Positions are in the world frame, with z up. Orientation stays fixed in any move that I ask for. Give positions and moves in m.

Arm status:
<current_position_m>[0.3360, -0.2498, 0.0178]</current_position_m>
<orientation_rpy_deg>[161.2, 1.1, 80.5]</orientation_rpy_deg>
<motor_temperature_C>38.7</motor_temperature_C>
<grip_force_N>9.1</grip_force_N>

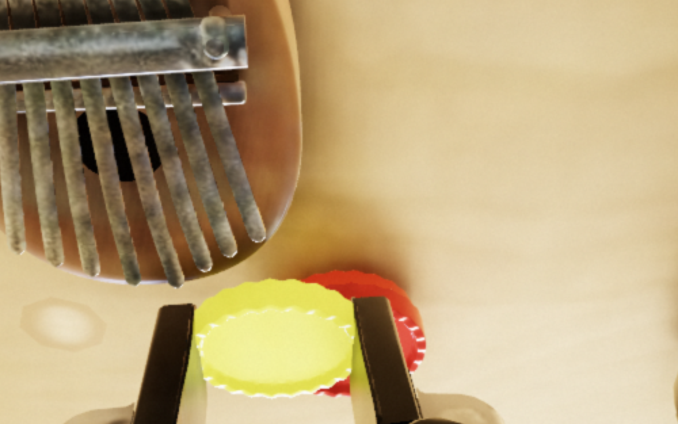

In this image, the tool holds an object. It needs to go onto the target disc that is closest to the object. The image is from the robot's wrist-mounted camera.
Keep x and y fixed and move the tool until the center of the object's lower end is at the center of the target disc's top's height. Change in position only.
[0.0000, 0.0000, -0.0050]
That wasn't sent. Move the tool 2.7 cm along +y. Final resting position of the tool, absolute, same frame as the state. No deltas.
[0.3360, -0.2228, 0.0178]
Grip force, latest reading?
9.1 N
